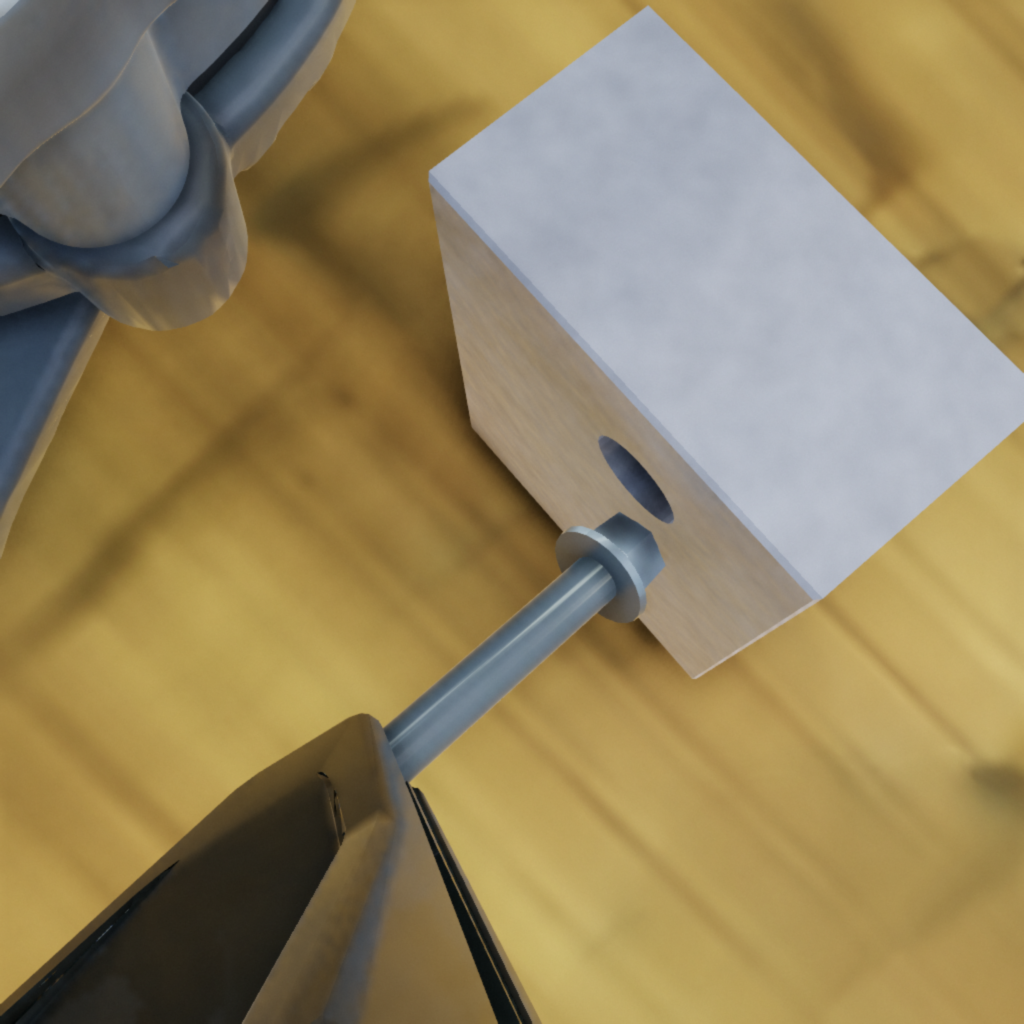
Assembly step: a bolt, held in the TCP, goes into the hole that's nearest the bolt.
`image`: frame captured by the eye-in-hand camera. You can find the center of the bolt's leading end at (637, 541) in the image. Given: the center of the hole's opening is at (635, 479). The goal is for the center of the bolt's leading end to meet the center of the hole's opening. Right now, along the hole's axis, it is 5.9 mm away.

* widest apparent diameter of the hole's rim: 113 px
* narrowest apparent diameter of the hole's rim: 27 px
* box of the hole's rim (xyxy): [598, 435, 674, 523]
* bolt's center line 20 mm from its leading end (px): (490, 671)
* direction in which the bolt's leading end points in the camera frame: [0.69, -0.55, 0.47]
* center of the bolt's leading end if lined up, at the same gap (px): (592, 515)
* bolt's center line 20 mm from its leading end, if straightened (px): (476, 677)
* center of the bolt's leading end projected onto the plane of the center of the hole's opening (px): (683, 502)

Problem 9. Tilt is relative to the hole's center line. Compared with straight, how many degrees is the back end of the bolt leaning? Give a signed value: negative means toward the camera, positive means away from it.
-20°

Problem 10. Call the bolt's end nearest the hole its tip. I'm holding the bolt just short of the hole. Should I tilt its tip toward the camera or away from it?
Toward the camera.

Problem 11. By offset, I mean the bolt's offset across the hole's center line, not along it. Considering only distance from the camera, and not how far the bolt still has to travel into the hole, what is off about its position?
It is too close to the camera
